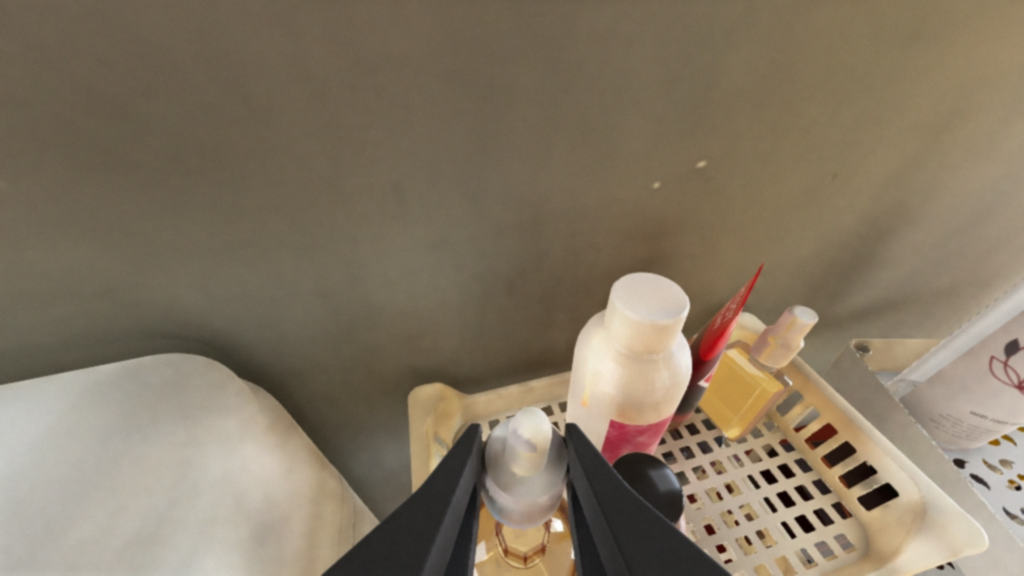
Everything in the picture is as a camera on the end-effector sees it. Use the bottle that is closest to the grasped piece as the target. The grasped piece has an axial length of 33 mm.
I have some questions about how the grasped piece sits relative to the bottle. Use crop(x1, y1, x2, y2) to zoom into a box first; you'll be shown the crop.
crop(350, 326, 600, 576)
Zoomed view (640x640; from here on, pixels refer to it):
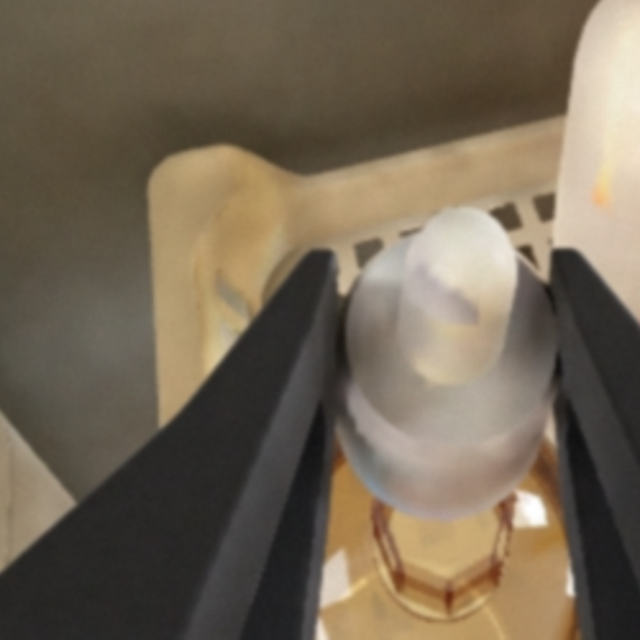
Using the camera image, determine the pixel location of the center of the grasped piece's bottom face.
(440, 397)
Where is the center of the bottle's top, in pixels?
(442, 503)
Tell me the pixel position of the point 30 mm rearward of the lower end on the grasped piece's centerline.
(441, 273)
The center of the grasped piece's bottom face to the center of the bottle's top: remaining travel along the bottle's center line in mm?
32.2 mm
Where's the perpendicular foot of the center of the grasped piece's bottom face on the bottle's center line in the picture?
(441, 412)
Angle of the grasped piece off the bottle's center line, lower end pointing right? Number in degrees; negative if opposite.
0
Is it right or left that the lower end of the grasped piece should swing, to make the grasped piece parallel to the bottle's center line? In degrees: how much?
0°
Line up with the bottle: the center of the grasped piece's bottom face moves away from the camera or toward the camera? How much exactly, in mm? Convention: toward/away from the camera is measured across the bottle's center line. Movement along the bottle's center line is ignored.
Toward, 1.7 mm
